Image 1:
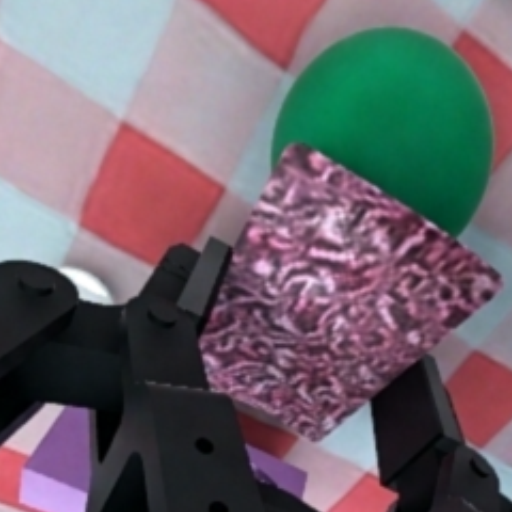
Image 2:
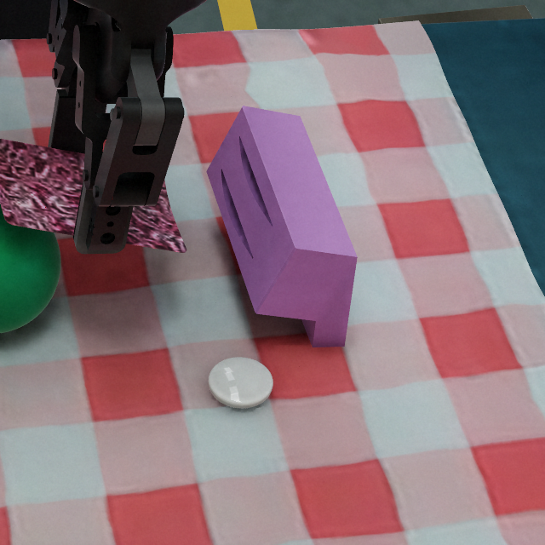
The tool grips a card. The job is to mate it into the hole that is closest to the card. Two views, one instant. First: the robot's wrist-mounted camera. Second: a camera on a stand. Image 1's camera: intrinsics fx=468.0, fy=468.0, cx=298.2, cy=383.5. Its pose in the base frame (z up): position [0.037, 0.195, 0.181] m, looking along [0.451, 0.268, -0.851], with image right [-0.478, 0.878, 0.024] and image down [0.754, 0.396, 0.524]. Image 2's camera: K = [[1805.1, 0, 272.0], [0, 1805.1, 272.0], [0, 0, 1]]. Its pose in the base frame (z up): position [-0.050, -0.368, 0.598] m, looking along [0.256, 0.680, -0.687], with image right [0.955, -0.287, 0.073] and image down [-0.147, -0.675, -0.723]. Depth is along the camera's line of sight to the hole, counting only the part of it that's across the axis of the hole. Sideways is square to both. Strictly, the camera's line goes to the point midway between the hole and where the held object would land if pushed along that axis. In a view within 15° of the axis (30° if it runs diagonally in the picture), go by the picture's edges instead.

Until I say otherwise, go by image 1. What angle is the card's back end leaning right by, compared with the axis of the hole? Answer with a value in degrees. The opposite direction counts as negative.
1.4
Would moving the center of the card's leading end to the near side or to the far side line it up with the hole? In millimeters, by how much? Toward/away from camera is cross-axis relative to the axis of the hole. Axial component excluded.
Near side, 4 mm
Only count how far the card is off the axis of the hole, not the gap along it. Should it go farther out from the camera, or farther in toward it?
Farther in toward the camera, 4 mm.
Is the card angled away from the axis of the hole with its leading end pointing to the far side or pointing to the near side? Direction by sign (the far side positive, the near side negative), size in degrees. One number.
0.2
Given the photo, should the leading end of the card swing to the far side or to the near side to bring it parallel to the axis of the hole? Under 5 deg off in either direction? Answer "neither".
neither
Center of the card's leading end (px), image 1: (246, 406)
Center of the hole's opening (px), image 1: (211, 449)
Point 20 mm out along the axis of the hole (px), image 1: (230, 425)
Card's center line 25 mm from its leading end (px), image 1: (278, 367)
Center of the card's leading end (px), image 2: (174, 212)
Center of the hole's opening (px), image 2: (234, 217)
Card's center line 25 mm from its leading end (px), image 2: (124, 203)
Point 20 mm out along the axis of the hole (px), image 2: (195, 211)
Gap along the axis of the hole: 29 mm
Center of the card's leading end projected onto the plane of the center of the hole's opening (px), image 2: (230, 220)
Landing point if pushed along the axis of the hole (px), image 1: (217, 443)
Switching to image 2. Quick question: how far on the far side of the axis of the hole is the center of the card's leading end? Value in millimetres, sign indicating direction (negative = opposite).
3
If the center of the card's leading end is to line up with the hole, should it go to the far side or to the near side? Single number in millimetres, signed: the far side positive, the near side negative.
-3
